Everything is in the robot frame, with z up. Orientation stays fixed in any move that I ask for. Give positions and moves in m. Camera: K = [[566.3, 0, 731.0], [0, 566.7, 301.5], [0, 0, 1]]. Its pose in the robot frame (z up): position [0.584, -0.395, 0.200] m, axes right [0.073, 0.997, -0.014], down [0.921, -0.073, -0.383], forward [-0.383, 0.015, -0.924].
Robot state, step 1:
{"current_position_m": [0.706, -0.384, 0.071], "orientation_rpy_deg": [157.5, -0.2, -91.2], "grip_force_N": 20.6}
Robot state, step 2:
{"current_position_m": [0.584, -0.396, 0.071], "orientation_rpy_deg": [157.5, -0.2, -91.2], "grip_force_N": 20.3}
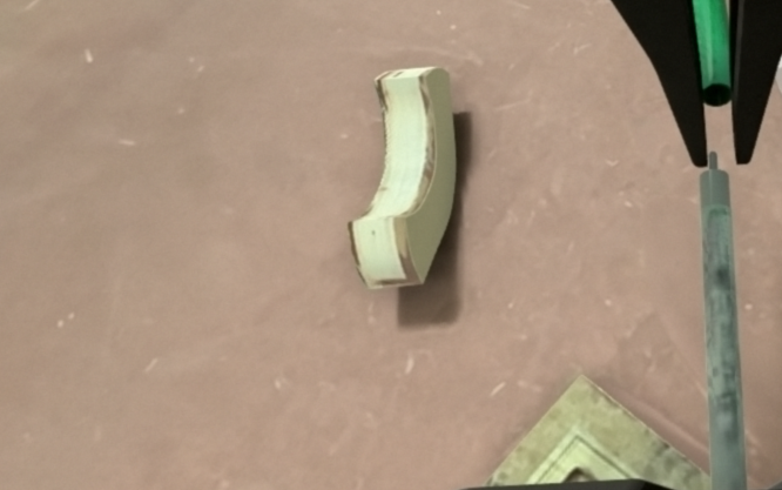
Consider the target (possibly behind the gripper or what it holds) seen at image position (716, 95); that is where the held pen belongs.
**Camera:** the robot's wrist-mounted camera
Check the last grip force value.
20.3 N

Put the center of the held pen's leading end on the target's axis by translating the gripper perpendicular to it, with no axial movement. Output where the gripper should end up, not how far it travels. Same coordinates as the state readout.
[0.584, -0.394, 0.070]

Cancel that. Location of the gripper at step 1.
[0.706, -0.384, 0.071]

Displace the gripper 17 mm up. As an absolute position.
[0.584, -0.396, 0.088]
